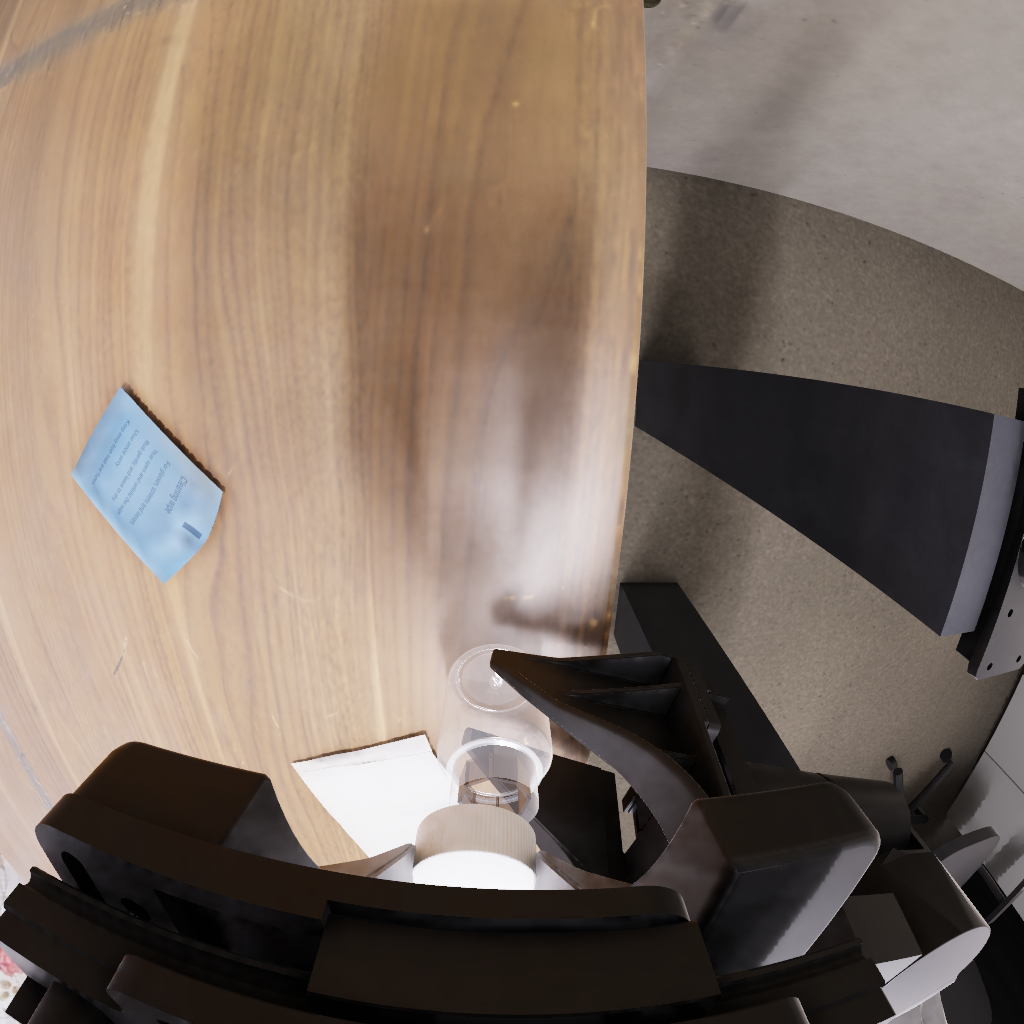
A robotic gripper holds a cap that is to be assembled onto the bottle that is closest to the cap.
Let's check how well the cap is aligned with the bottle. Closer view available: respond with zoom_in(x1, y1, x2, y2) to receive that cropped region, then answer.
zoom_in(370, 680, 600, 910)
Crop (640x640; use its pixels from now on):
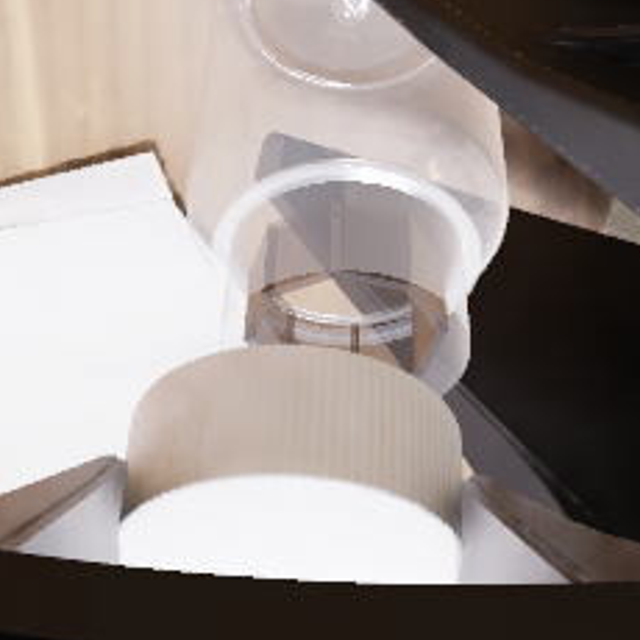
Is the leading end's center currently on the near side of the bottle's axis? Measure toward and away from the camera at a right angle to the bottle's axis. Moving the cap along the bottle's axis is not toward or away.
yes
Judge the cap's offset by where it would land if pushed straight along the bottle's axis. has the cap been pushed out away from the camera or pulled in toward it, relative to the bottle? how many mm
pulled in toward the camera, 9.1 mm
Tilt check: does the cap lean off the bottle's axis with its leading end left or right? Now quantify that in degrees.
0 degrees
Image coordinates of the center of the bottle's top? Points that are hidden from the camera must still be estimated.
[344, 336]
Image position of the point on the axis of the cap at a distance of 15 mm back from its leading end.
[290, 551]
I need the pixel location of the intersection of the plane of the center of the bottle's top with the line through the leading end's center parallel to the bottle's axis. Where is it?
[303, 289]
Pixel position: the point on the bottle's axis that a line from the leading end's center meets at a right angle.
[341, 490]
